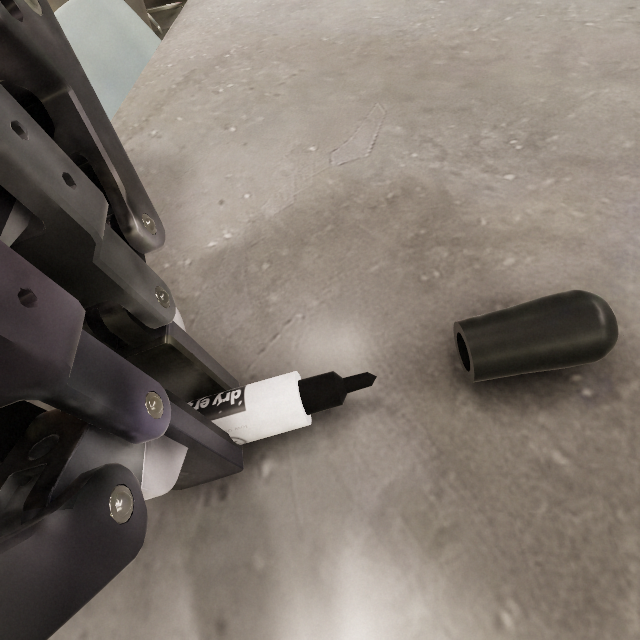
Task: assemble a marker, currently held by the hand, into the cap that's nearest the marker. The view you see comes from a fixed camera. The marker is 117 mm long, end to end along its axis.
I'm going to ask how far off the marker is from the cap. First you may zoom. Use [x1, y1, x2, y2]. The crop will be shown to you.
[220, 220, 500, 500]
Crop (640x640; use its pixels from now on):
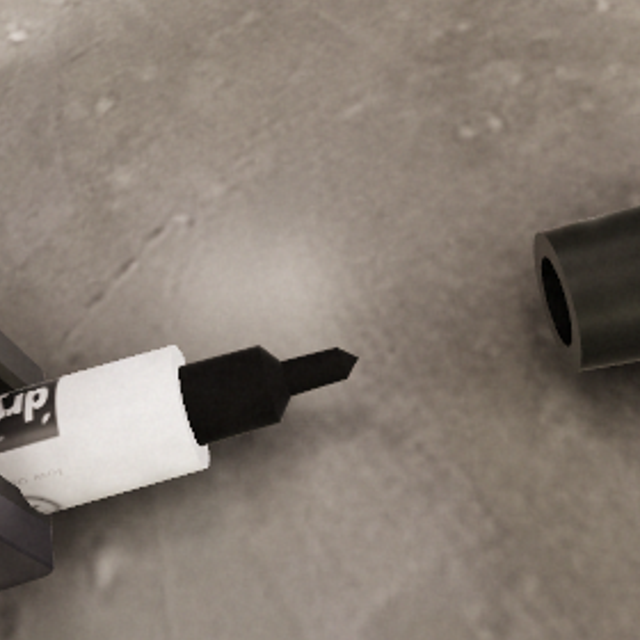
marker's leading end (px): x=358, y=358
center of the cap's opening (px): x=556, y=301
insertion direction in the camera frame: [0.97, -0.23, -0.12]
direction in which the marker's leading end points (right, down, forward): [0.96, -0.28, -0.06]
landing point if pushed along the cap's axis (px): x=556, y=314
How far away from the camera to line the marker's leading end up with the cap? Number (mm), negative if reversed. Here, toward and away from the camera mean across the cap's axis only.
-1.7
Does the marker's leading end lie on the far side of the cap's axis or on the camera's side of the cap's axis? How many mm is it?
far side, 1.7 mm
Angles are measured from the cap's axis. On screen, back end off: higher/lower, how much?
Lower, 3°
